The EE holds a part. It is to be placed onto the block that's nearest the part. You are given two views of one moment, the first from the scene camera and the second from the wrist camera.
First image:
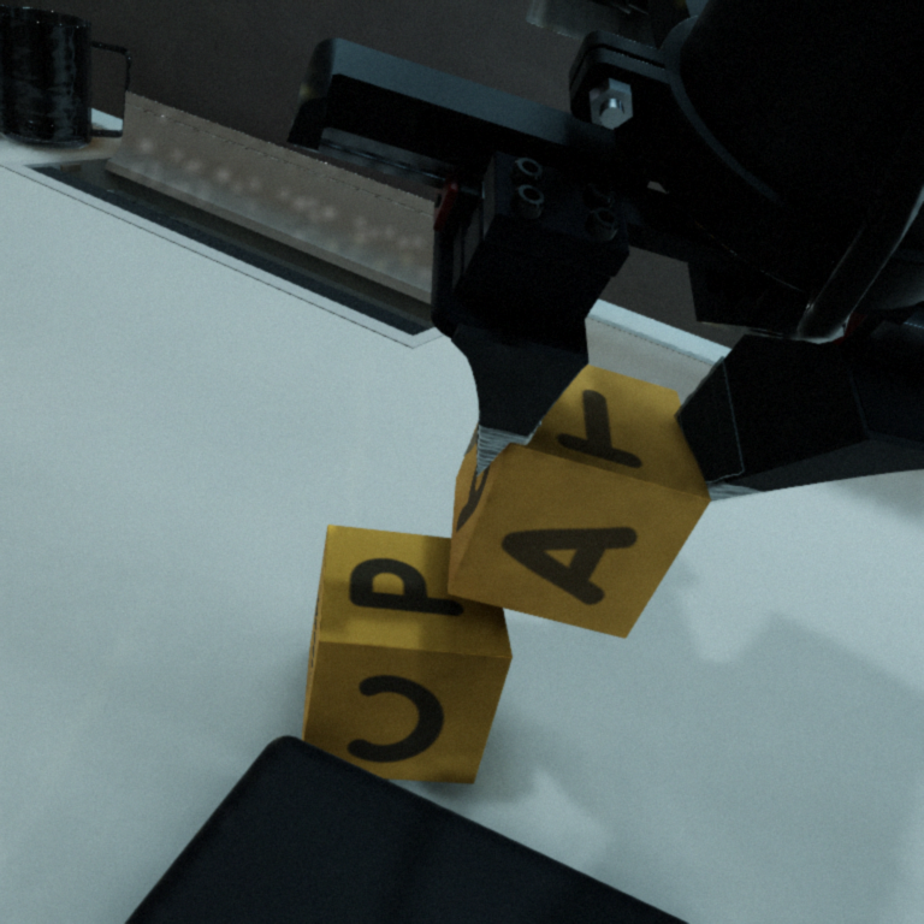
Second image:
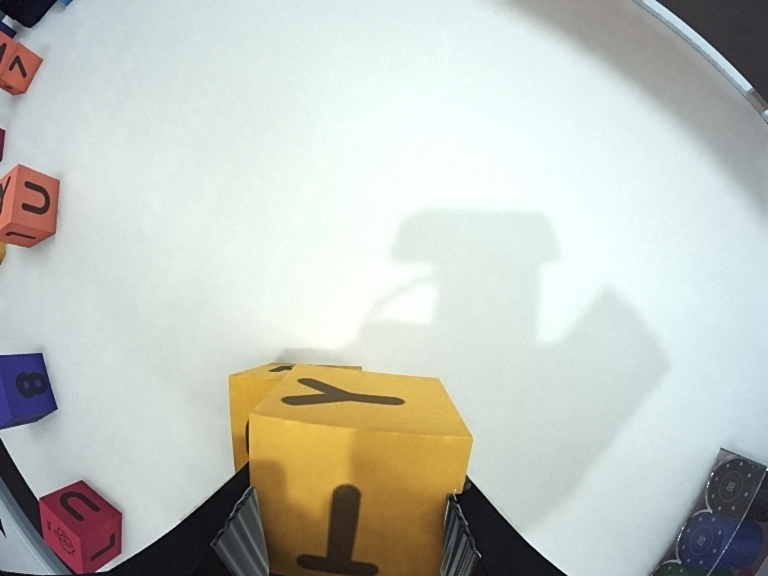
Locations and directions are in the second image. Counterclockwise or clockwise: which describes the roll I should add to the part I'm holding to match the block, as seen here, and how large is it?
Counterclockwise, 6°.

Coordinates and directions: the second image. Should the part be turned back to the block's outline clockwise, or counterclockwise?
counterclockwise

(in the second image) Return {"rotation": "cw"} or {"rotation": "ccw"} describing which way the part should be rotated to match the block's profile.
{"rotation": "ccw"}

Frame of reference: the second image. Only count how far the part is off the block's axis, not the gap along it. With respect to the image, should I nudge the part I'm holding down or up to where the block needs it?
down

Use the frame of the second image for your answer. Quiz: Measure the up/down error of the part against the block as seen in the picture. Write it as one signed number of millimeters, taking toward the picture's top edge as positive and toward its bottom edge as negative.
+6.8 mm

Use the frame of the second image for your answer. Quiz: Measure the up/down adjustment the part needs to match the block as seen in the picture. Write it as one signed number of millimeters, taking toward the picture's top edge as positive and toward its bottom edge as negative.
-6.8 mm

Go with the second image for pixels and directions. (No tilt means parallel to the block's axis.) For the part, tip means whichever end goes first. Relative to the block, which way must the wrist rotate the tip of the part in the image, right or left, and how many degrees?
Right, 6 degrees

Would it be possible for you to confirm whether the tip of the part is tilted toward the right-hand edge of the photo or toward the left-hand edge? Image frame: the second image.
It is tilted toward the left-hand edge.

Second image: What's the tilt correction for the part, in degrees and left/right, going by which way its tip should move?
6° right

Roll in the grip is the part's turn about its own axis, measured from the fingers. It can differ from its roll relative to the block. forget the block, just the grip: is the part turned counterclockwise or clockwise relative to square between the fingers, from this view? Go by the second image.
clockwise

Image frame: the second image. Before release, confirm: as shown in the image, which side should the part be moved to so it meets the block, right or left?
Left

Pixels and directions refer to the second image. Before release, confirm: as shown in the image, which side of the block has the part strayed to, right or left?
Right

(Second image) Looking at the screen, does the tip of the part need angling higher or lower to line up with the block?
Lower

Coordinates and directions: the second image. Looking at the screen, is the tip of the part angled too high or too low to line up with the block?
Too high

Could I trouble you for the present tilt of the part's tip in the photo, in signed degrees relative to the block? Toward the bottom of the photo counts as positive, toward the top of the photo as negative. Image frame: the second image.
-6°
